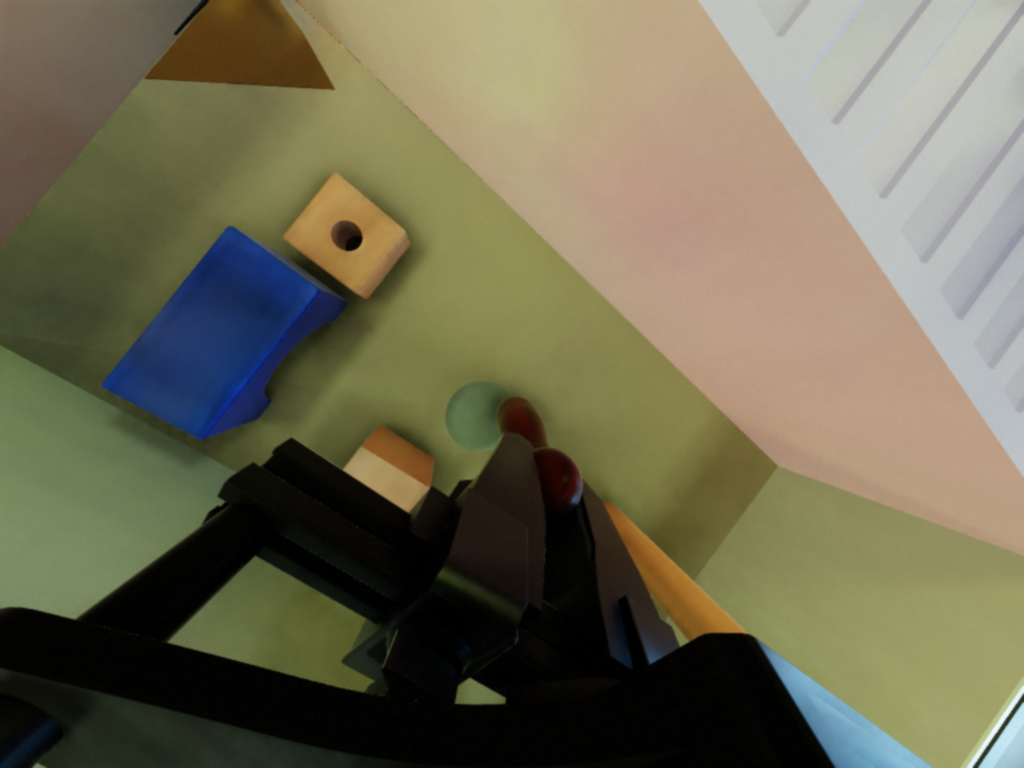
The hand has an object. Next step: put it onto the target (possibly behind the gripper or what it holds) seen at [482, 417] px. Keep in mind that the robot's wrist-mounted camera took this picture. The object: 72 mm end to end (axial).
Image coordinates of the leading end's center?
(514, 413)

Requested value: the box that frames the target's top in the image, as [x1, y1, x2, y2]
[445, 381, 517, 451]

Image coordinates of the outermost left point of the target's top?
(445, 418)

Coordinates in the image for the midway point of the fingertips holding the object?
(531, 478)

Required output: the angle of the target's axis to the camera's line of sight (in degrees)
15

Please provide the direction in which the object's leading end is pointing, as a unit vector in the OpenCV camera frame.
[-0.14, -0.20, 0.97]

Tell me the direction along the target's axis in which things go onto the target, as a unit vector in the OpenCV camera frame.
[-0.20, -0.12, 0.97]

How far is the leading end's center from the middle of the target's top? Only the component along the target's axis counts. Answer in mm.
Hard to tell when looking along the axis: probably 0 to 13 mm. A side view would settle it.

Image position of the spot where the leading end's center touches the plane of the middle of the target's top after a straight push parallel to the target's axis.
(512, 411)

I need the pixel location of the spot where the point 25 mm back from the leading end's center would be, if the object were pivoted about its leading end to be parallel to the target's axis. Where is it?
(527, 427)

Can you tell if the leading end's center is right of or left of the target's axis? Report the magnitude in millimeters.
15 mm right

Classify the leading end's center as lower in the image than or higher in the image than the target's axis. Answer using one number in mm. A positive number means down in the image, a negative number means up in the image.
-2

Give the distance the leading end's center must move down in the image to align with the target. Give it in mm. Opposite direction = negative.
2

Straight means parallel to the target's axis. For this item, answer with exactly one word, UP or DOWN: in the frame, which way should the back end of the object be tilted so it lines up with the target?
UP

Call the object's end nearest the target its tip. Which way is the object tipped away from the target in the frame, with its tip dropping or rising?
rising

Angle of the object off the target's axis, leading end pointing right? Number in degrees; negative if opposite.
4

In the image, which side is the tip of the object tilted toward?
Right

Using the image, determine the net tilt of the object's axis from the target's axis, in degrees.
6

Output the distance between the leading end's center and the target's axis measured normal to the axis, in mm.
15
